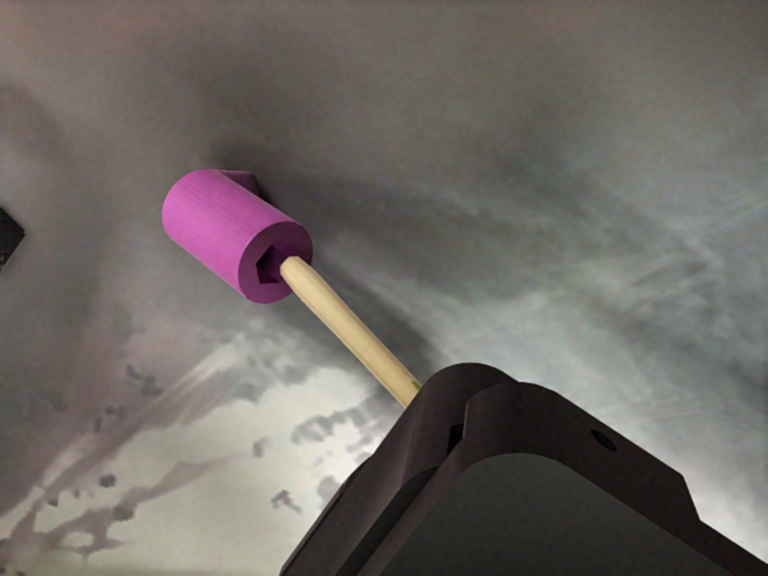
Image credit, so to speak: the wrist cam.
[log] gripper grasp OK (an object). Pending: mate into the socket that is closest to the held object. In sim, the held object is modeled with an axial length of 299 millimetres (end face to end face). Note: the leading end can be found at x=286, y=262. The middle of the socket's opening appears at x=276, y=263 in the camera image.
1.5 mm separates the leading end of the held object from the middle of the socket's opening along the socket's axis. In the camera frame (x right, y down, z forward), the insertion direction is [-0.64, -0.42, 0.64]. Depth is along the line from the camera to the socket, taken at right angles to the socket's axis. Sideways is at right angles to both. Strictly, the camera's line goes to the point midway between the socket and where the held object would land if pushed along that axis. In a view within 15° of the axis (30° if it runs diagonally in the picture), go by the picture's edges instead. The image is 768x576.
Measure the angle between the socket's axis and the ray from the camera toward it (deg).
44
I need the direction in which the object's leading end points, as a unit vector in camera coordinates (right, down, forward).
[-0.62, -0.61, 0.50]
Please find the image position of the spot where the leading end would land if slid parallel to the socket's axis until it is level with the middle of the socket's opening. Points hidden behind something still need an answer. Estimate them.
x=282, y=259
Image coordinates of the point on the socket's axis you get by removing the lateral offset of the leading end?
x=280, y=265
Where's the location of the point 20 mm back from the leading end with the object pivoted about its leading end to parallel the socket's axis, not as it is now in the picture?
x=337, y=297
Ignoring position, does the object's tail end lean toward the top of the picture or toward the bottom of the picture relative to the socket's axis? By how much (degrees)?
9° down
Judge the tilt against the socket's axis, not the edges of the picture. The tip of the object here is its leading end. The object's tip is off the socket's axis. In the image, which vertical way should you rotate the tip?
Down
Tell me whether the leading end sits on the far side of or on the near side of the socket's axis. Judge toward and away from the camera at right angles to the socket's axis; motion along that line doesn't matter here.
far side
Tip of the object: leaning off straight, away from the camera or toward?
Toward
